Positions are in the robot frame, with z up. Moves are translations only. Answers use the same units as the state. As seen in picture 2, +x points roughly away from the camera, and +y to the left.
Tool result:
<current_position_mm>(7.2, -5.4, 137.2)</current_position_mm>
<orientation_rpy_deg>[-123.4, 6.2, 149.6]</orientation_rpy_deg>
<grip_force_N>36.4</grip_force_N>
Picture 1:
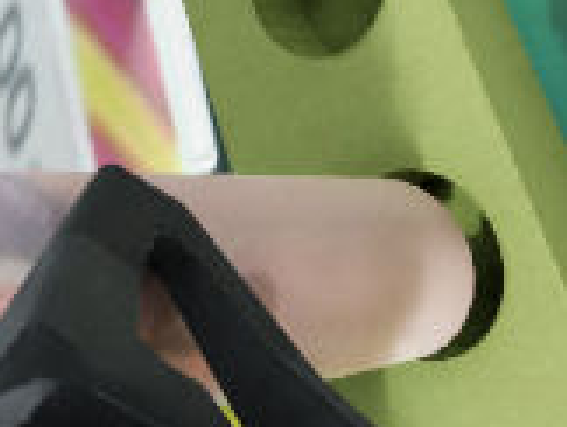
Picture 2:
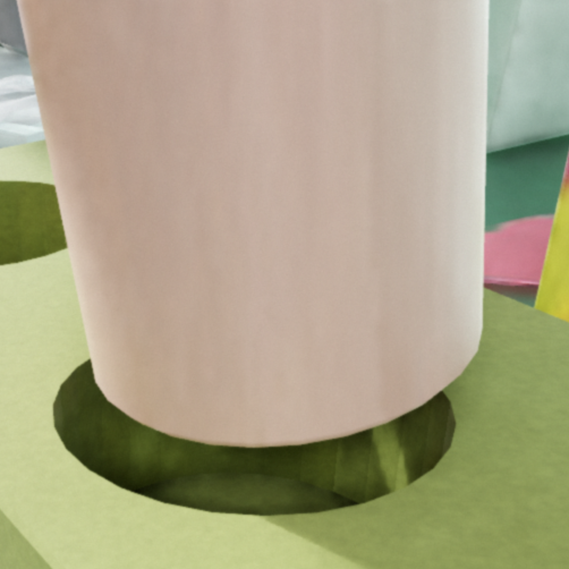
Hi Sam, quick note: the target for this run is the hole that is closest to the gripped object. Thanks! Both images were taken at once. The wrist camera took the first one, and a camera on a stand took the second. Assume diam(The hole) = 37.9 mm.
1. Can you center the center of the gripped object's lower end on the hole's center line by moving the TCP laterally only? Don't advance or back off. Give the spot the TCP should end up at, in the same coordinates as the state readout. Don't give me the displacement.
(5.5, -2.6, 137.2)
